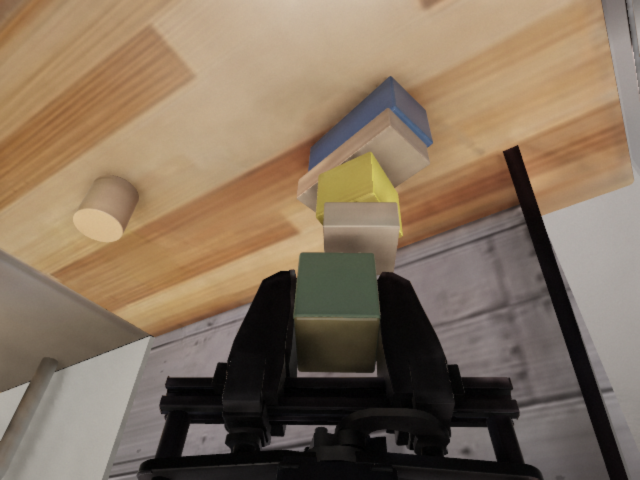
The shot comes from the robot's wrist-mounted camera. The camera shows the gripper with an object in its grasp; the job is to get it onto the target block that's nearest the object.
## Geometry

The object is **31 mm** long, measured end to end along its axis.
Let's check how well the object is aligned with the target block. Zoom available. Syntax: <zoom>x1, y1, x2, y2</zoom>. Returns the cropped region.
<zoom>190, 180, 430, 420</zoom>
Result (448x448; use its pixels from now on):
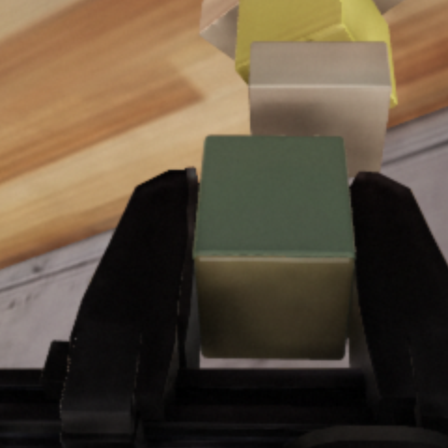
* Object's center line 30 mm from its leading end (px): (273, 309)
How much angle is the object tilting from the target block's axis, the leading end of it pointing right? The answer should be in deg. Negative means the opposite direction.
-1
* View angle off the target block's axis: 49 deg
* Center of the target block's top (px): (317, 135)
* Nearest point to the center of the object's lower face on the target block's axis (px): (319, 187)
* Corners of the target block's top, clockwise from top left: (247, 86), (393, 87), (380, 179), (251, 177)
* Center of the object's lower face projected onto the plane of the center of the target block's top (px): (274, 136)
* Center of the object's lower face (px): (273, 187)
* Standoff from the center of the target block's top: 14 mm
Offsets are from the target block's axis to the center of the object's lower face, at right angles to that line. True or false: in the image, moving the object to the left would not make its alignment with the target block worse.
False
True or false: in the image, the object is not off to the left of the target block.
False
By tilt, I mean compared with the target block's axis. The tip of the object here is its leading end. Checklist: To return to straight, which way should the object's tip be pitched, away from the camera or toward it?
The tip should be pitched 7° toward the camera.
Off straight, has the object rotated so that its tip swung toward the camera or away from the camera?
Away from the camera
